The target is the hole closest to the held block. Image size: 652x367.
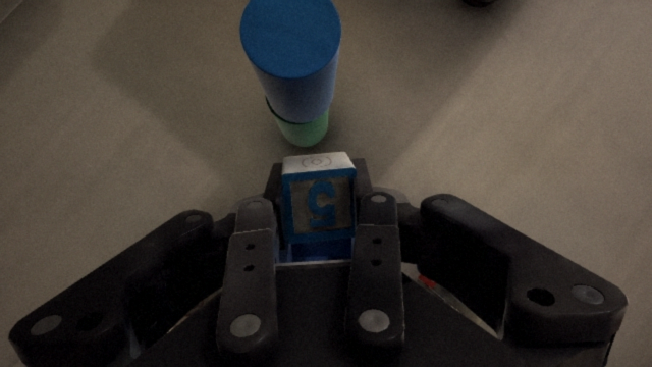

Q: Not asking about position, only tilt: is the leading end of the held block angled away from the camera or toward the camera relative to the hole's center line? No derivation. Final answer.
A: Toward
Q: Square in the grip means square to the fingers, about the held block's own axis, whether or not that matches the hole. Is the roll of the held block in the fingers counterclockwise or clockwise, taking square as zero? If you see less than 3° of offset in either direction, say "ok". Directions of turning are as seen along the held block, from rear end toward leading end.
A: Counterclockwise
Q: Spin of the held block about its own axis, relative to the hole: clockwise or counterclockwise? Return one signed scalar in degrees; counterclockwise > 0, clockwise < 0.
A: 4
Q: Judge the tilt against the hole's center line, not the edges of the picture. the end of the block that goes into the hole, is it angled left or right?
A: right
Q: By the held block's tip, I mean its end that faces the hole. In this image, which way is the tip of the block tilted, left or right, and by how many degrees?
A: Right, 3 degrees
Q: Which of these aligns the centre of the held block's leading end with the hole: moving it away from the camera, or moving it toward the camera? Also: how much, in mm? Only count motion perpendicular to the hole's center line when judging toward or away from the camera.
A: 2.6 mm away
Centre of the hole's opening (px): [321, 249]
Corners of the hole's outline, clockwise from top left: [290, 229], [351, 227], [357, 271], [285, 273]
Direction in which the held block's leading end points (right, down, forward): [0.07, 0.95, 0.30]
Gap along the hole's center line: 14.9 mm
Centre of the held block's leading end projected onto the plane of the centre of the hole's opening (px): [322, 252]
